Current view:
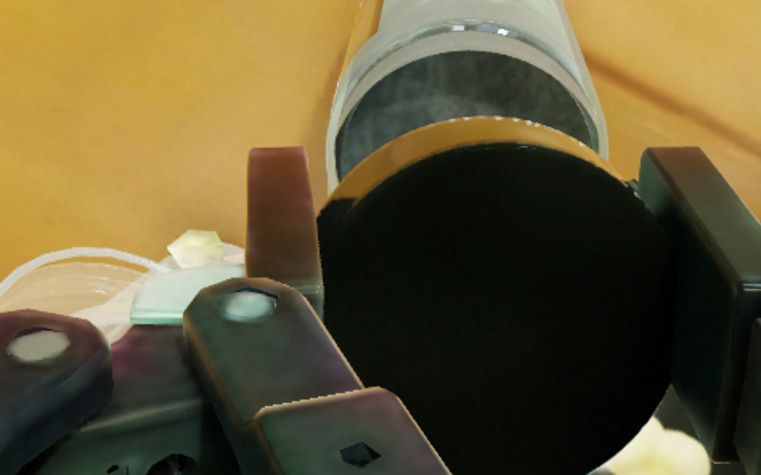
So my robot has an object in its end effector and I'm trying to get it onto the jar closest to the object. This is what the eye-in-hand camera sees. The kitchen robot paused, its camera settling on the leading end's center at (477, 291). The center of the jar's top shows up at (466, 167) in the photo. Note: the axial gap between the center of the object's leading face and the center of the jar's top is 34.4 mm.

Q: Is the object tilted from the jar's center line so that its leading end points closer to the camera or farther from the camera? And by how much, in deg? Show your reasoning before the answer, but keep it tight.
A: If it were straight, the object would be seen about 24° from end-on
It's seen about 22° from end-on
Its tail end leans 24 - 22 = 2° closer to the camera, so its leading end points farther from the camera
=> 2° farther

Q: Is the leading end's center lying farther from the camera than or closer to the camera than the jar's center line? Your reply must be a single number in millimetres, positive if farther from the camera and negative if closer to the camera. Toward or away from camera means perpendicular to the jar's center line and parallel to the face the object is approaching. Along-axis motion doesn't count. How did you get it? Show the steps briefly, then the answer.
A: Leading end at (477, 291), jar at (466, 167)
Gap along the axis ≈ 34.4 mm
Pushed straight on, it lands at (473, 195)
Its miss has a component of 28.5 px farther from the camera
Scale that way ≈ 6.46 px/mm
Offset = 28.5 / 6.46 = 4.4 mm
=> 4.4

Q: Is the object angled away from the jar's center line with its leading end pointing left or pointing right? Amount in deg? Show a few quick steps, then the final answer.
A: Leading end at (477, 291)
10 mm back along its center line: (491, 322)
If it were straight, that would be at (479, 327)
The difference has a component of 11.8 px right
At about 8.66 px/mm, that's 11.8 / 8.66 = 1.4 mm
Its tail end leans asin(1.4 / 10) = 8° that way, so its leading end points left
=> 8° left

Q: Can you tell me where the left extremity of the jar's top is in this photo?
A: (340, 172)

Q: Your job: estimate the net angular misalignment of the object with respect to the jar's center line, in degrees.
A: 8
